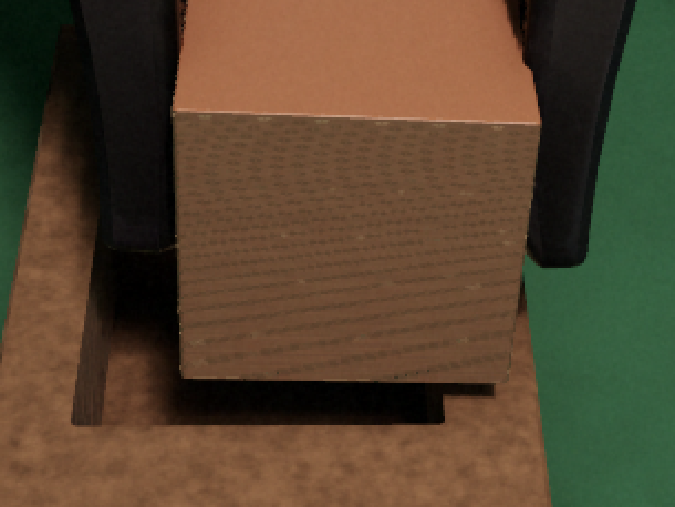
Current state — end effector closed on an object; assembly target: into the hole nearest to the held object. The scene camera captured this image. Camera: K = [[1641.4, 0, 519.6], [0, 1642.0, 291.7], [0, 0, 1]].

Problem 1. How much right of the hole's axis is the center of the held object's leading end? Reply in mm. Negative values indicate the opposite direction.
8.2
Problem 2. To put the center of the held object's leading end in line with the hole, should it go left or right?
Left
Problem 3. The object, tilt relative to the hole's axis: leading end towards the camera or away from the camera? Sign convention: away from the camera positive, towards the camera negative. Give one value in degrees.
-7
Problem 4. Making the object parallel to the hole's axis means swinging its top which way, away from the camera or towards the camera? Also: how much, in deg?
7° towards
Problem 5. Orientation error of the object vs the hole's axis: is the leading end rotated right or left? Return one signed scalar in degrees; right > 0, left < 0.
-1
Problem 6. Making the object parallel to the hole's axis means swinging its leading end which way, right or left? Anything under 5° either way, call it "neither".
neither
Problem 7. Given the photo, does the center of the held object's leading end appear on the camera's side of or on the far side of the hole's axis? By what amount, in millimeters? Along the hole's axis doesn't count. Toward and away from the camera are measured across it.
1.4 mm to the camera's side
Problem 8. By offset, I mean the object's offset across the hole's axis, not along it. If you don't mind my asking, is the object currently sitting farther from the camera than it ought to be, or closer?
closer
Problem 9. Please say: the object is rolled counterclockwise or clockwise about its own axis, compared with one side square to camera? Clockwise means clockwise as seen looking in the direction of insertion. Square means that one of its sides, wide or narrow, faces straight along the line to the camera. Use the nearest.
Counterclockwise
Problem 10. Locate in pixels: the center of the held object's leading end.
(345, 285)
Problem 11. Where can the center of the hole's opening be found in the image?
(264, 297)
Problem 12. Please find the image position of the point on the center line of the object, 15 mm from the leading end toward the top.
(351, 161)
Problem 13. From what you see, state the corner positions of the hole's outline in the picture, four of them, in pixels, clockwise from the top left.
(103, 184), (428, 188), (445, 424), (69, 426)
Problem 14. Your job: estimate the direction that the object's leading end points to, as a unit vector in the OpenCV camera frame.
[-0.10, 0.78, 0.62]
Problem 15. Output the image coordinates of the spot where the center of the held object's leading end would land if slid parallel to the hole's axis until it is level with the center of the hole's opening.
(344, 307)
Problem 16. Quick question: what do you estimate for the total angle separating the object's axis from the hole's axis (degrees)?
7
